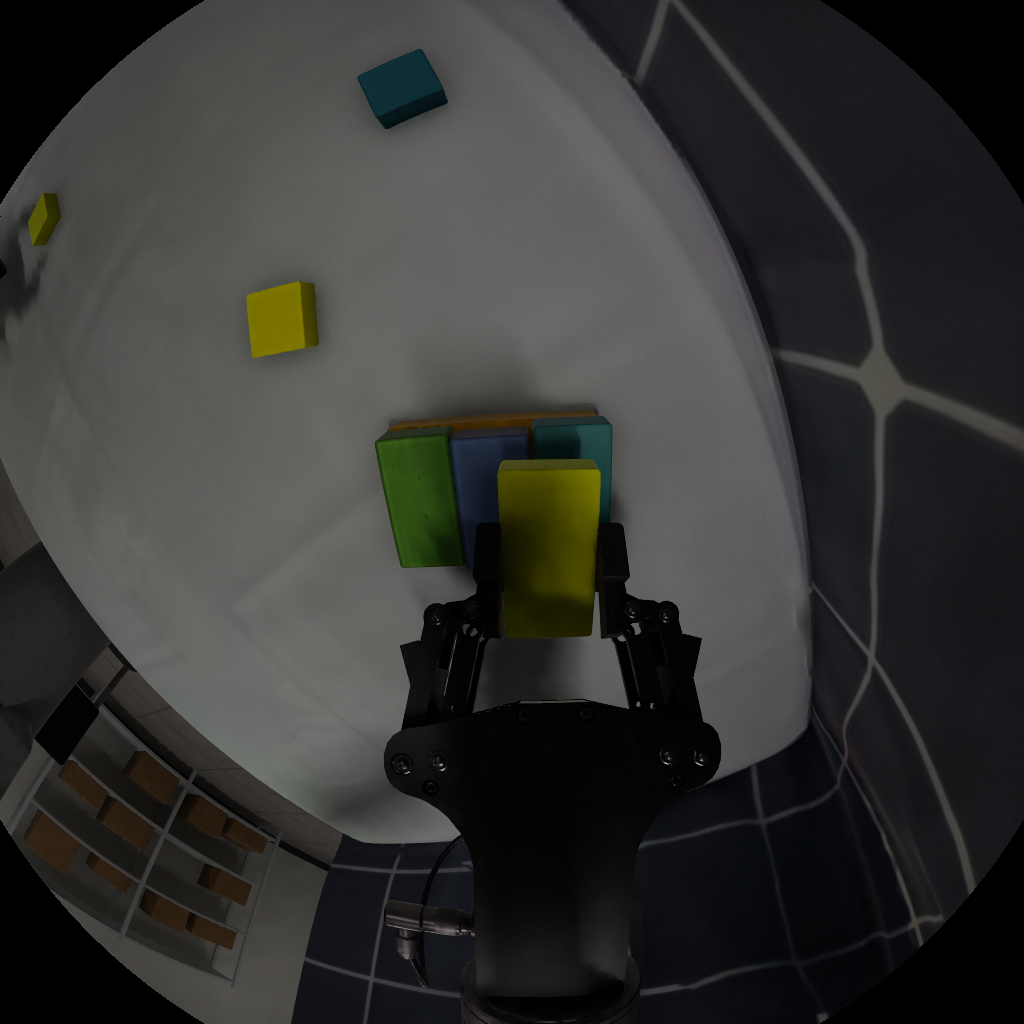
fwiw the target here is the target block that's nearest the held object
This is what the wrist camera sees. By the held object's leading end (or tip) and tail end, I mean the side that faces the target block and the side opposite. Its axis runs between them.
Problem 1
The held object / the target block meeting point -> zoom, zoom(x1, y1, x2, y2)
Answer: zoom(390, 370, 710, 690)
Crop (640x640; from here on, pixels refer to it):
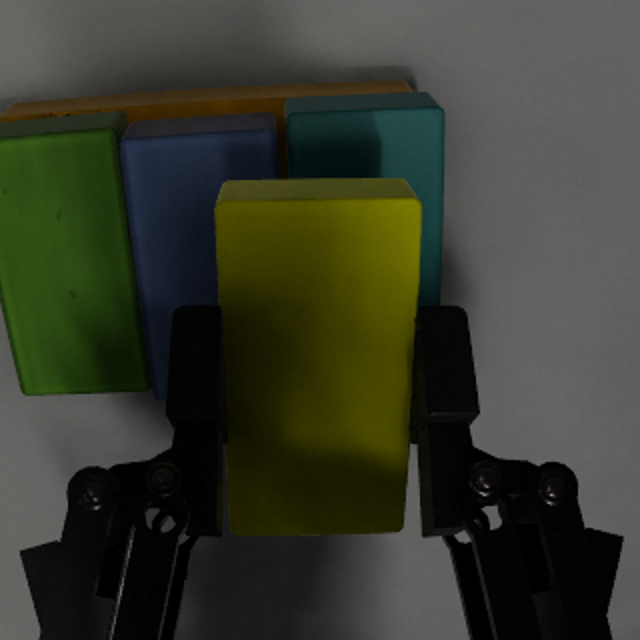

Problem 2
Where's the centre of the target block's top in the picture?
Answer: [209, 276]

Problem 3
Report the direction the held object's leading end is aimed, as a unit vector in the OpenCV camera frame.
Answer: [0.04, -0.34, 0.94]

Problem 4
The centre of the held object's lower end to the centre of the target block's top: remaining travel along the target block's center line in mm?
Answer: 28.0 mm

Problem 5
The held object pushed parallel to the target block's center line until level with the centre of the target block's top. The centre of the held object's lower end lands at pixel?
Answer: [307, 278]

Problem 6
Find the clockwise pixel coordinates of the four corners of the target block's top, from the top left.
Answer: [115, 138], [278, 127], [292, 396], [152, 402]

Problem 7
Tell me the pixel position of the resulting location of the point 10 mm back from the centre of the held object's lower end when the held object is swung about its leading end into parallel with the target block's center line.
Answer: [319, 378]

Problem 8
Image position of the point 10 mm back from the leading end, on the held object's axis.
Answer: [317, 373]

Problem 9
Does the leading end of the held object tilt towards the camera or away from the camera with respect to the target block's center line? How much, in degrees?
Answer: away, 5.9 degrees

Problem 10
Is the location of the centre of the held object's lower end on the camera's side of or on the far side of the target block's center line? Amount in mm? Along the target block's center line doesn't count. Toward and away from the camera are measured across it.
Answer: far side, 0.5 mm

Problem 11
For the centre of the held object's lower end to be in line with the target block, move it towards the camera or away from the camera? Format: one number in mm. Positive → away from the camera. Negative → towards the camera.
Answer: -0.5

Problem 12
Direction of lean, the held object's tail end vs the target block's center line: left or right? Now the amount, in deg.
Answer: left, 1.3 degrees

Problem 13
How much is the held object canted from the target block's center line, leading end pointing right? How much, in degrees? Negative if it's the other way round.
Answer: 1.3

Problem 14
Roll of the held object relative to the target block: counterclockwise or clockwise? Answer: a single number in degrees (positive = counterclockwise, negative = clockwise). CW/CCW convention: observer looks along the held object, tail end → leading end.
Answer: -2.0

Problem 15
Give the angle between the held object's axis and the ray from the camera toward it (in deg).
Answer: 24.4 degrees

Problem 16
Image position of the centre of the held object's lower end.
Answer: [315, 347]

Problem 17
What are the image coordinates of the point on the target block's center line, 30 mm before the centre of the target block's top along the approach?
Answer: [200, 350]

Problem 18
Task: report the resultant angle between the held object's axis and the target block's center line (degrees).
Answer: 6.1 degrees
